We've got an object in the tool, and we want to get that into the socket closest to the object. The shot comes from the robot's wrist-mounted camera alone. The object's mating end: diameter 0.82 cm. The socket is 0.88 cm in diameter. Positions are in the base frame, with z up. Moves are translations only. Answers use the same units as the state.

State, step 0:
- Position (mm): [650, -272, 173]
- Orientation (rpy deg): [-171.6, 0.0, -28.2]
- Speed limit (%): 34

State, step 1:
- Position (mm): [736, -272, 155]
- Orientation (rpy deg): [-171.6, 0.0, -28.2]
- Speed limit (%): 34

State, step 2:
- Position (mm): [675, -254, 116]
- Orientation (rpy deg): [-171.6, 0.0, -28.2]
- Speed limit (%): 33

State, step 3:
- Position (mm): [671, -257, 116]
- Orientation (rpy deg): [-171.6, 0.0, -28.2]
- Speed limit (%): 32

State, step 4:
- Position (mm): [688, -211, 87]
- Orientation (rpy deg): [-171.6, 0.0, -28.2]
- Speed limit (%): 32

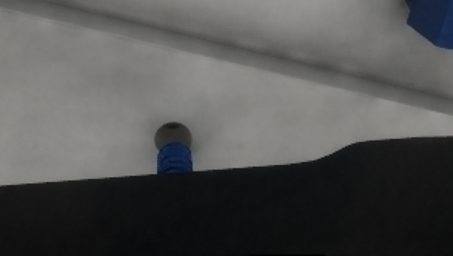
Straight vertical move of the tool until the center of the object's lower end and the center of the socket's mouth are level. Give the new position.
[688, -211, 84]

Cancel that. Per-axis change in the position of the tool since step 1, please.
[-48, 61, -68]
